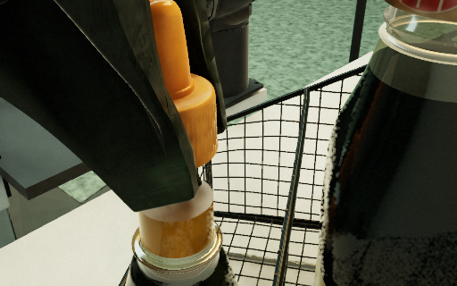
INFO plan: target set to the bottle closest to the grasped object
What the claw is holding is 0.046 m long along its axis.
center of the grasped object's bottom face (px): [167, 147]
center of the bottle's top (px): [175, 196]
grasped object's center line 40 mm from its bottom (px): [158, 21]
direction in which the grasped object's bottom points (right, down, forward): [0.00, 0.85, 0.52]
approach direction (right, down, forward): [0.00, 0.85, 0.53]
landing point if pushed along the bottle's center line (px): [171, 194]
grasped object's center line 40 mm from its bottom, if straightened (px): [158, 22]
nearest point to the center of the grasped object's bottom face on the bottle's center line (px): [171, 148]
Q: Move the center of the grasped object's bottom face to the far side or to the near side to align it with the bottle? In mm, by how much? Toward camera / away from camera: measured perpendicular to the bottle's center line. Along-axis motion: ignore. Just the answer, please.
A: near side, 1.2 mm
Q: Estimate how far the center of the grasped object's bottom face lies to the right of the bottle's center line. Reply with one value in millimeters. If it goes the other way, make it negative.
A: -1.3
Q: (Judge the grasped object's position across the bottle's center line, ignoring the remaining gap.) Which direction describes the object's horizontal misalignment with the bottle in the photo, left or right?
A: Left
